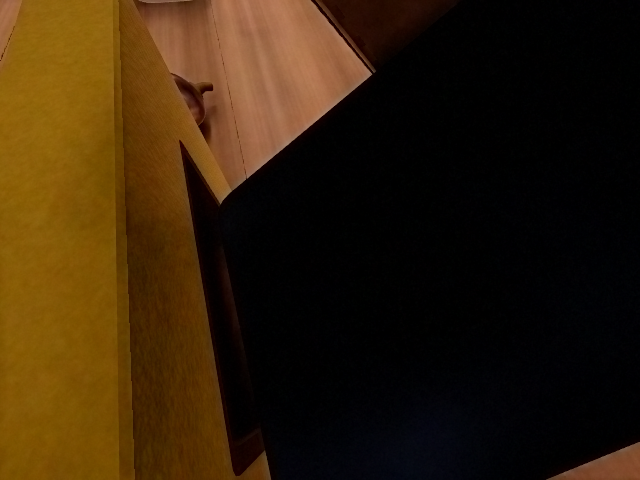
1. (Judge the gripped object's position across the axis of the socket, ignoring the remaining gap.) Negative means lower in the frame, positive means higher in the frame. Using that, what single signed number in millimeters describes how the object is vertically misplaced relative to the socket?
-14 mm
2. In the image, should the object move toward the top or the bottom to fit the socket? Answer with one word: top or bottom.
top
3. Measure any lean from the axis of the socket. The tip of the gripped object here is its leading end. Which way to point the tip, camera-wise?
Toward the camera.
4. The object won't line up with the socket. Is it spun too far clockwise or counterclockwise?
It's spun 7° too far clockwise.
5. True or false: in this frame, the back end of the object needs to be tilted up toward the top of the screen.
False
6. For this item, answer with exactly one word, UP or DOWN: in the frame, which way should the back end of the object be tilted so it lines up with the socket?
DOWN
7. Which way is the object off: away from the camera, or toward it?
toward
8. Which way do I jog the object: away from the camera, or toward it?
away
